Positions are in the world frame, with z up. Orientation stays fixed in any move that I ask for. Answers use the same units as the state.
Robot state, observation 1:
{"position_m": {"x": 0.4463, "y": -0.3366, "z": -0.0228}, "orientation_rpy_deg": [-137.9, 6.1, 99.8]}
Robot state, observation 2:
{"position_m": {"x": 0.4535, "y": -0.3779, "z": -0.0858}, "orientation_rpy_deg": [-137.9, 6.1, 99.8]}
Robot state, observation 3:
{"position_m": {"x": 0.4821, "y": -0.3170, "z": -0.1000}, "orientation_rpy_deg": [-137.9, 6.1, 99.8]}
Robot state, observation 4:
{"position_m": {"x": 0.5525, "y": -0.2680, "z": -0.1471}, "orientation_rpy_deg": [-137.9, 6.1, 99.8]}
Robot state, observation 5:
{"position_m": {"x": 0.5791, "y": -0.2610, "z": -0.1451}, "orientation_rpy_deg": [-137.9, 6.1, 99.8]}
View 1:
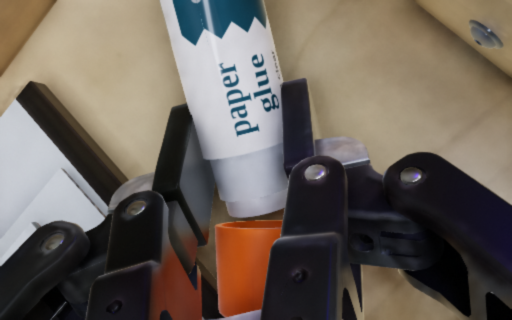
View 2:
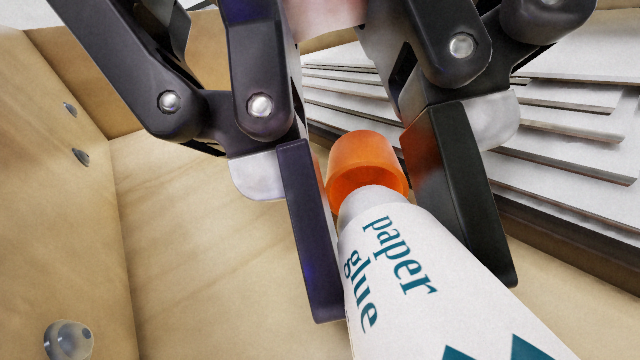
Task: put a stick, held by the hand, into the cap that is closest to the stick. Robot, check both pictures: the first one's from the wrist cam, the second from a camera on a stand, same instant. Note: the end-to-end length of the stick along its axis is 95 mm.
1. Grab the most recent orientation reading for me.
[-137.9, 6.1, 99.8]

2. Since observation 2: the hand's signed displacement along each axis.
{"x": 0.1256, "y": 0.1169, "z": -0.0593}
